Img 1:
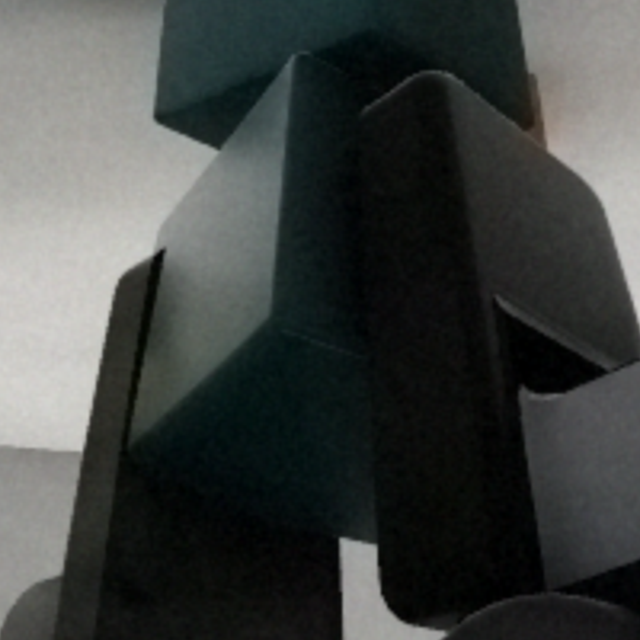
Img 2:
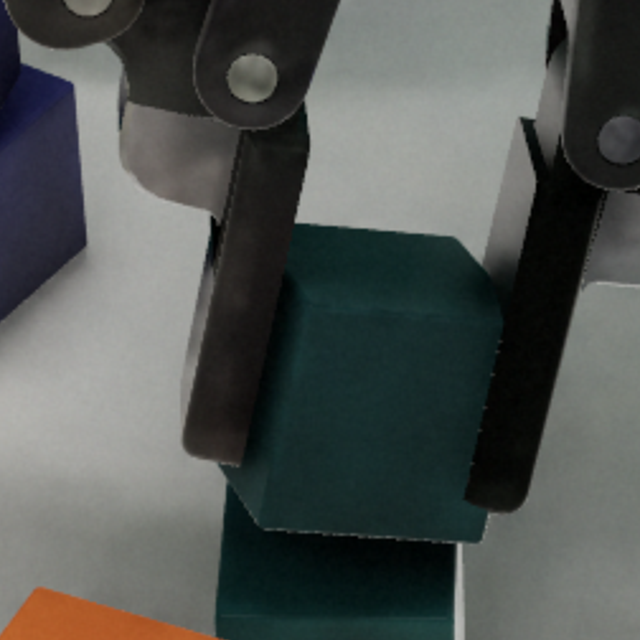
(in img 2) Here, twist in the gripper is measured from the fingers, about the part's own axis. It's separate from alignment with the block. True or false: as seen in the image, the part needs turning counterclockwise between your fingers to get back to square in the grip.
False
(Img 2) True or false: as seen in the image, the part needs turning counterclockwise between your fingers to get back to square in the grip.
False
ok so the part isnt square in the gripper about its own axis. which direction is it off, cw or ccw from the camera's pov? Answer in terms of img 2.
ccw
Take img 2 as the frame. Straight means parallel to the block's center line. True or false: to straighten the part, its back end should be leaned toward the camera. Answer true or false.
true
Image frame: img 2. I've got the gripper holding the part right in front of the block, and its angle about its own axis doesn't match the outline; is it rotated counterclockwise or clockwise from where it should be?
It's rotated 18.3° counterclockwise from where it should be.
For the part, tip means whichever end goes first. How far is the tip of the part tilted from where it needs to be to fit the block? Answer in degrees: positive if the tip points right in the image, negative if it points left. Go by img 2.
-13.7°
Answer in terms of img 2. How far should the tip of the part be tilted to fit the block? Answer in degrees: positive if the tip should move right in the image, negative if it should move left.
+13.7°
